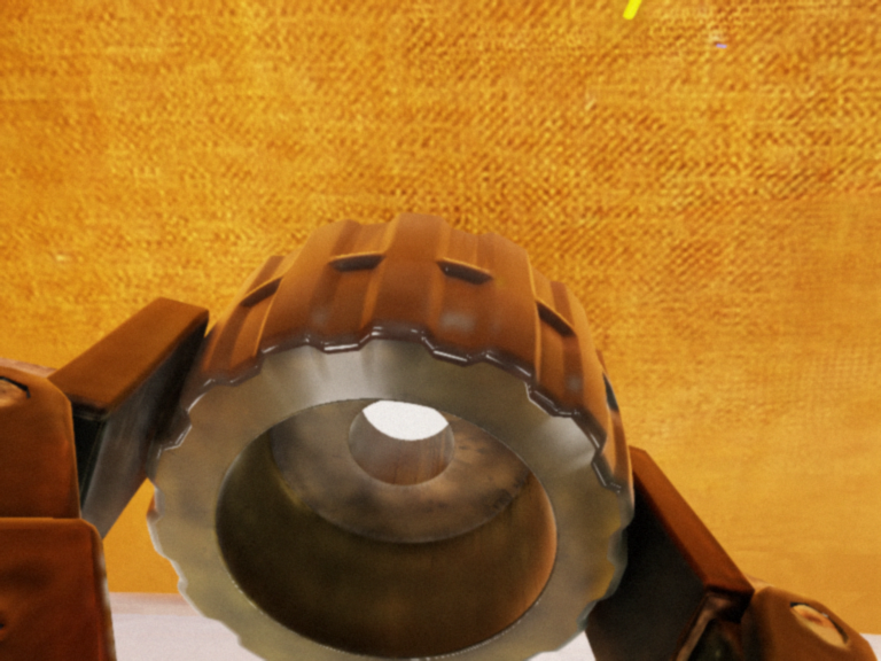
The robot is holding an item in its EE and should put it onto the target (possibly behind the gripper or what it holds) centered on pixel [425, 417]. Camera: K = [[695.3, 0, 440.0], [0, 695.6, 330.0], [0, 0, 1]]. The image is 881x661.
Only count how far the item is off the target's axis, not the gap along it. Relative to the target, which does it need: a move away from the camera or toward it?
away
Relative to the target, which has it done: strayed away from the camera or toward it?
toward
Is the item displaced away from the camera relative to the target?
No
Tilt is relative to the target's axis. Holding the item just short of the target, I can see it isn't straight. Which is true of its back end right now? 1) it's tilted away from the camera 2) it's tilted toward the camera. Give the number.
1
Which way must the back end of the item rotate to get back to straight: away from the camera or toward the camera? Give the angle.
Toward the camera, 5°
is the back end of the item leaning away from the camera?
yes
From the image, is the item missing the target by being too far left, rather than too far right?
Yes
